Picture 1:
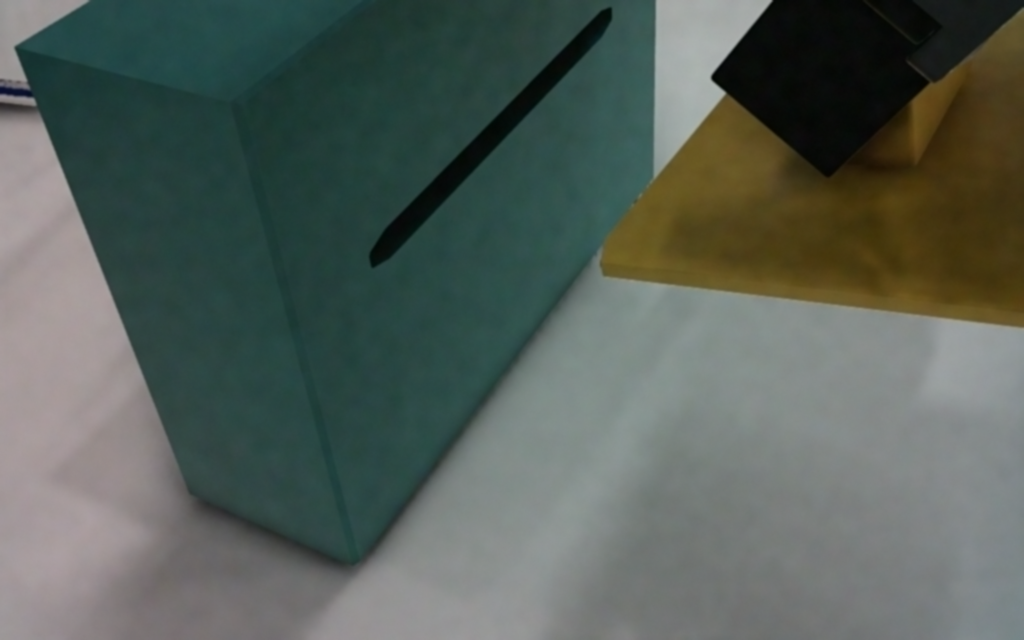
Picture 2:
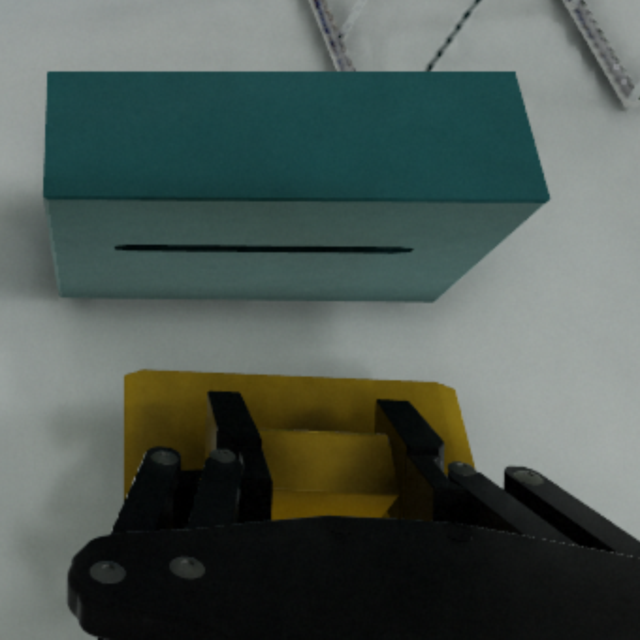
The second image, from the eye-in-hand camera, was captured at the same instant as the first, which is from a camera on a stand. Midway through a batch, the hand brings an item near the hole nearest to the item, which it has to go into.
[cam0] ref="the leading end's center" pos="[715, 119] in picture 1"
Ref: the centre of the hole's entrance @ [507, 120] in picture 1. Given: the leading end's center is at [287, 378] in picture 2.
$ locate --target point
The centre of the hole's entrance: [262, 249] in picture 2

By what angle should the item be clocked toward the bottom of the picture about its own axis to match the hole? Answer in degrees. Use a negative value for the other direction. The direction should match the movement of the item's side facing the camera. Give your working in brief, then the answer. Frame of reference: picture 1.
Across its leading end, its midline runs from [713, 105] to [717, 133]
Matched to the hole, that would run from [713, 106] to [717, 132]
So it's rolled about 1° toward the top of the picture
So: 1
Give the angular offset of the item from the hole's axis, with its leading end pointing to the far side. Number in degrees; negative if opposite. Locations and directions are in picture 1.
8
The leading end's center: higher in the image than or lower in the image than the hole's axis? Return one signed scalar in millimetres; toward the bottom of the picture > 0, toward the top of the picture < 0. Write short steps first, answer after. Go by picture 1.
Leading end at [715, 119], hole at [507, 120]
Gap along the axis ≈ 31.3 mm
Pushed straight in, it lands at [508, 74]
Its miss has a component of 45.4 px toward the top of the picture
Scale that way ≈ 7.03 px/mm
Offset = 45.4 / 7.03 = 6.5 mm
So: -6.5
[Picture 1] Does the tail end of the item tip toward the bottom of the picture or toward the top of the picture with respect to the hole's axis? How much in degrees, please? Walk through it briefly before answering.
Leading end at [715, 119]
30 mm back along its center line: [950, 128]
If it were straight, that would be at [948, 170]
The difference has a component of 40.6 px toward the top of the picture
At about 8.56 px/mm, that's 40.6 / 8.56 = 4.7 mm
Its tail end leans asin(4.7 / 30) = 9° that way, so its leading end points toward the bottom of the picture
So: 9 deg up
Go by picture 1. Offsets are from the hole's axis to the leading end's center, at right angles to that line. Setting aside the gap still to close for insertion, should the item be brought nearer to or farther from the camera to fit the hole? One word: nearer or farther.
farther
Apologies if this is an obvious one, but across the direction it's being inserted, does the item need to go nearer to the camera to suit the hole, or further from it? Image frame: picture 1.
further
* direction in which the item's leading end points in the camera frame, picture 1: [-0.83, -0.13, 0.54]
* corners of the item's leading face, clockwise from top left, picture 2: [125, 368], [454, 382], [449, 389], [124, 375]
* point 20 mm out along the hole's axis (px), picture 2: [270, 333]
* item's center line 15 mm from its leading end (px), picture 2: [296, 450]
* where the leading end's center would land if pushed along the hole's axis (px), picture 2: [272, 239]
